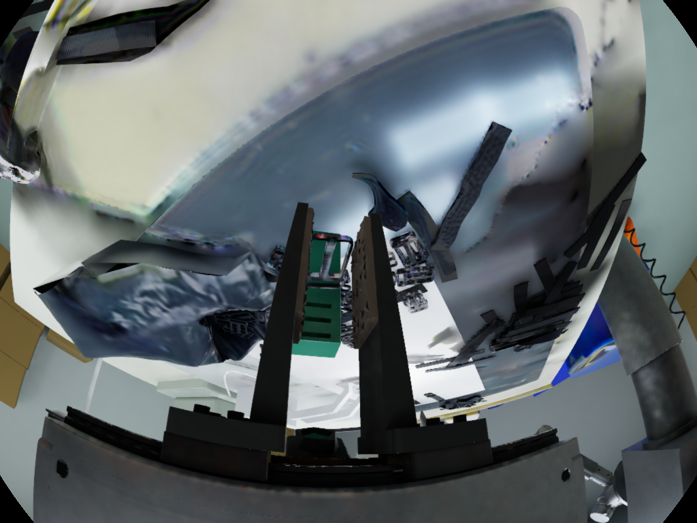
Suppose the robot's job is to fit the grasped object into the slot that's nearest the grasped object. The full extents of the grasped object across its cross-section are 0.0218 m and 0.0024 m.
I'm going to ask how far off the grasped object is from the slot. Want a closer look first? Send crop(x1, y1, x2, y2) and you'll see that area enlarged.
crop(240, 220, 380, 360)
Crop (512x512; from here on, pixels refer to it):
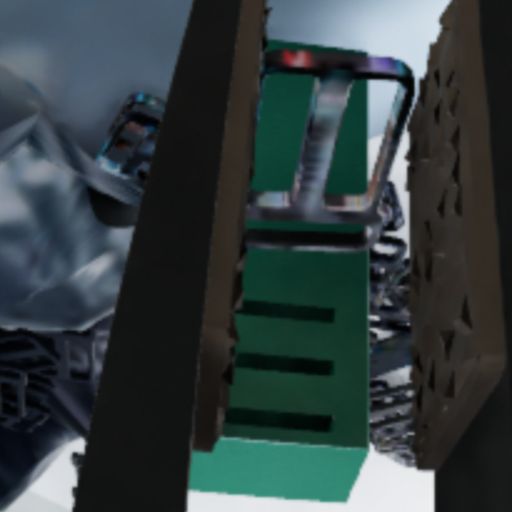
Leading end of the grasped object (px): (296, 244)
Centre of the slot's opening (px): (266, 362)
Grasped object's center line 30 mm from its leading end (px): (329, 94)
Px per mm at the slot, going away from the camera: 5.3
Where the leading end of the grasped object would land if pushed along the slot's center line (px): (272, 361)
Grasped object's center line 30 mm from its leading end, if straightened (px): (328, 96)
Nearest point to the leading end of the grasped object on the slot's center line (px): (290, 245)
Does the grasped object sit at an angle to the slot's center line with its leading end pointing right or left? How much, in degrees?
0°
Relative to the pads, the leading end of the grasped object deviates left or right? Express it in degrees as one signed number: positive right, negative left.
0
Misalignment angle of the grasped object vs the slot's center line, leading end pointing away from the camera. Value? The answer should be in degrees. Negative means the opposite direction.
-1
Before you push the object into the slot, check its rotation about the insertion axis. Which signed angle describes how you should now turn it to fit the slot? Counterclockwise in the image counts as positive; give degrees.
-5°
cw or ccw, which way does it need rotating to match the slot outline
cw
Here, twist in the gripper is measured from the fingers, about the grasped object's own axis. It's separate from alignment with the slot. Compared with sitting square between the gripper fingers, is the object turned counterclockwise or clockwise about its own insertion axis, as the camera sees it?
Counterclockwise
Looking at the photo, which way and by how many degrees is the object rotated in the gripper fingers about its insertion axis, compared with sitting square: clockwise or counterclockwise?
counterclockwise, 5°
